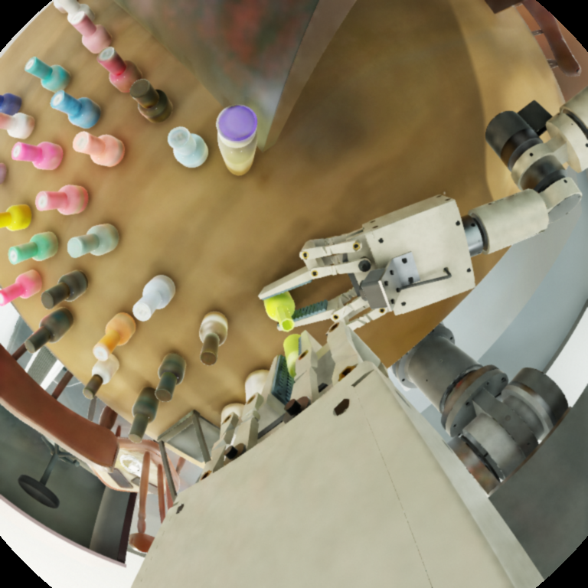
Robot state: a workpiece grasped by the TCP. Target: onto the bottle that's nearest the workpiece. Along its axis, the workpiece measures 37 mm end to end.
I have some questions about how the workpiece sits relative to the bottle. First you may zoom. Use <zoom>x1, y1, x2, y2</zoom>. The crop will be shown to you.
<zoom>240, 300, 340, 400</zoom>
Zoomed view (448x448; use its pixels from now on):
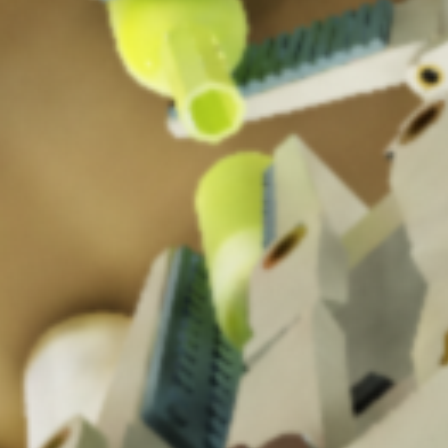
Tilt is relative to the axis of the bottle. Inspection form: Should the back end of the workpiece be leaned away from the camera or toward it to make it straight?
The back end should be leaned 4.7° away from the camera.
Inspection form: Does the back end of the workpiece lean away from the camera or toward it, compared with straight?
The back end leans 4.7° toward the camera.
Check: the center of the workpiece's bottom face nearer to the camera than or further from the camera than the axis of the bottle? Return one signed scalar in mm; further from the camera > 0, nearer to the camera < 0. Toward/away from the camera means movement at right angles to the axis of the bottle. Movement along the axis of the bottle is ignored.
-0.3
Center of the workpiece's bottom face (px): [246, 196]
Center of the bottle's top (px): [213, 112]
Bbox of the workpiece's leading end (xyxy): [196, 150, 295, 241]
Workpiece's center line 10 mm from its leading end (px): [254, 224]
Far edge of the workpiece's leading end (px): [261, 237]
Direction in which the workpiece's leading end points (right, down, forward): [-0.12, -0.26, 0.96]
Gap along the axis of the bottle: 33.3 mm
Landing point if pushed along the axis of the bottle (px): [212, 111]
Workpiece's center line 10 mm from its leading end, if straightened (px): [258, 227]
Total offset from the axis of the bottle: 0.3 mm
